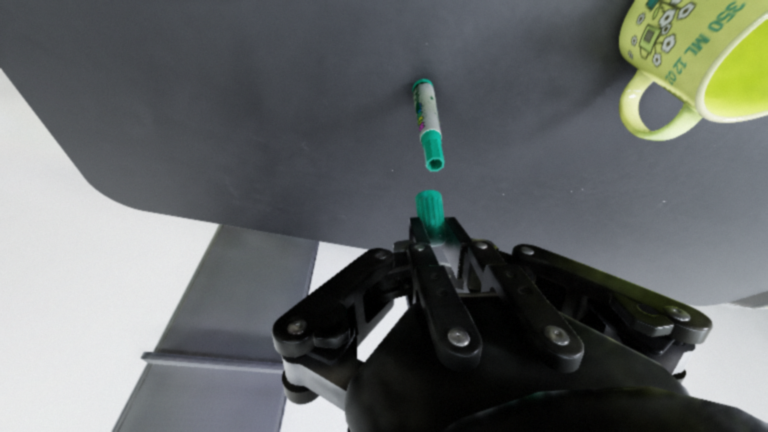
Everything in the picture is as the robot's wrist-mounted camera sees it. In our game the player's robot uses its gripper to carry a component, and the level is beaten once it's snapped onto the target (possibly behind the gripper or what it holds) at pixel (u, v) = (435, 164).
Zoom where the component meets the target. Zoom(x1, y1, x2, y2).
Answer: zoom(360, 120, 500, 260)
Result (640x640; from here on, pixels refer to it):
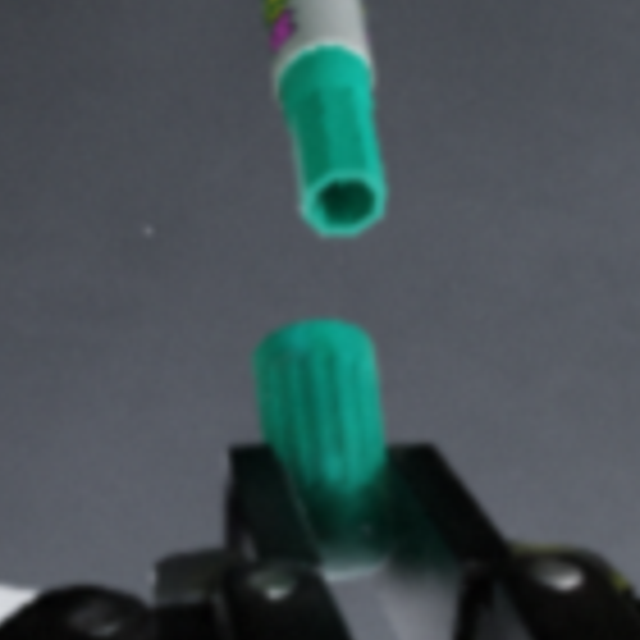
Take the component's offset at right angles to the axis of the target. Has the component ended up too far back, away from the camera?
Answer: Yes
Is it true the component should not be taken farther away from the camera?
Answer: Yes
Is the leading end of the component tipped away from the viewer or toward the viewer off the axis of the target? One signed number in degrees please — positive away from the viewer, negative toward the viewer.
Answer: -8.7
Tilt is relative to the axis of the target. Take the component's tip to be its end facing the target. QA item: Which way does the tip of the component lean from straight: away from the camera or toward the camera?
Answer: The tip leans 8.7° toward the camera.
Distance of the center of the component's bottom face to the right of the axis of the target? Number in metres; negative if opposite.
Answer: -0.008
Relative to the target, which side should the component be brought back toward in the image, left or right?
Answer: Right
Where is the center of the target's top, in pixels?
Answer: x=344, y=204
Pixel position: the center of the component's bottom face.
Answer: x=311, y=354
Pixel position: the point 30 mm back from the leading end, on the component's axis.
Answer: x=335, y=542
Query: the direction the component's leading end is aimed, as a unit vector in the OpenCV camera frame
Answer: [-0.02, -0.85, 0.52]
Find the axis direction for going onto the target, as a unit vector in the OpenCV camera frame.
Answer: [0.02, -0.77, 0.64]
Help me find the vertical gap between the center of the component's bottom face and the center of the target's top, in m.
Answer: 0.026 m
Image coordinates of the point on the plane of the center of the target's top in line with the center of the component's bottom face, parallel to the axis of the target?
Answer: x=296, y=234
